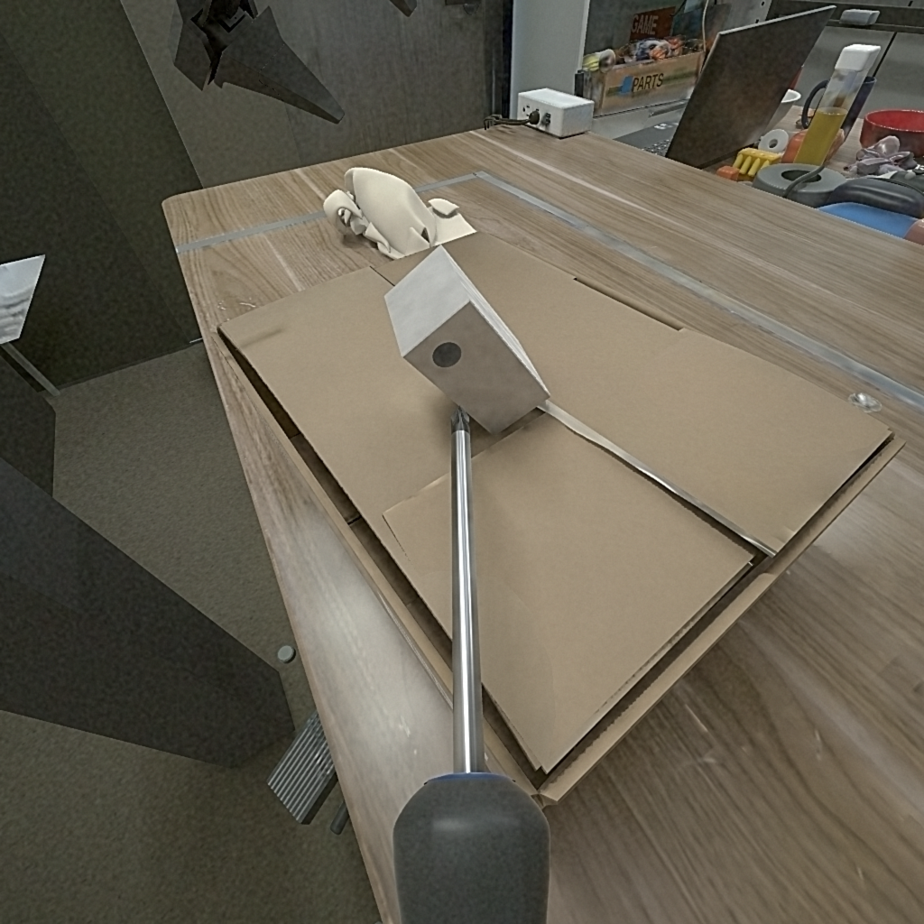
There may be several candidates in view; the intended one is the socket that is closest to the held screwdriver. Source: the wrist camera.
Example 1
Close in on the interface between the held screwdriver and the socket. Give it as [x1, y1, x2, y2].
[370, 310, 540, 480]
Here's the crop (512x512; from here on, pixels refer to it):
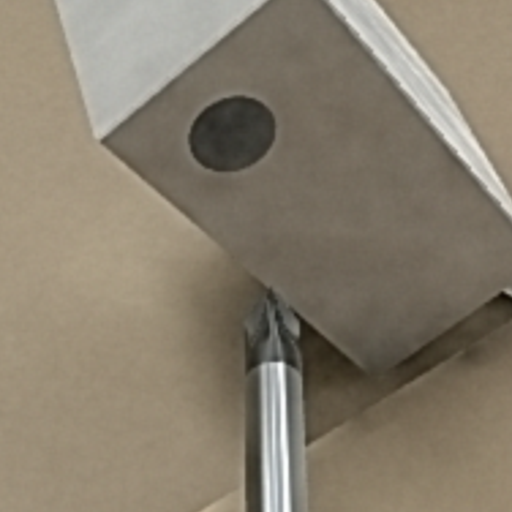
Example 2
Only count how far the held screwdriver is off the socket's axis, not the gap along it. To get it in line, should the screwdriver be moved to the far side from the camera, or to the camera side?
To the camera side, 6.8 mm.
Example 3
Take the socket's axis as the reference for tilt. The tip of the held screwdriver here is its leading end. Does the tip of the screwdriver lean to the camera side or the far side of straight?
It leans to the far side, by 4.5°.
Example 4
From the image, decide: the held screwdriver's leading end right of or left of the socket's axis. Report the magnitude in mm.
left, 2.5 mm
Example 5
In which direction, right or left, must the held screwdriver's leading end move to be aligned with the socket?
right
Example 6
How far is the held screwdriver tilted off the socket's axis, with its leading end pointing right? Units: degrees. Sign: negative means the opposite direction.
+12.8
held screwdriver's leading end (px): [270, 292]
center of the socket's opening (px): [232, 135]
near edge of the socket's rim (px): [219, 99]
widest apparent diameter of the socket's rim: 90 px
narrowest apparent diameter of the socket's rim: 73 px
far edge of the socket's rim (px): [245, 168]
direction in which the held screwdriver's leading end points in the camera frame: [-0.02, -0.75, 0.66]
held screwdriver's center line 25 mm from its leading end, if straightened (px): [333, 457]
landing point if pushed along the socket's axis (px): [230, 185]
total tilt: 13.6°
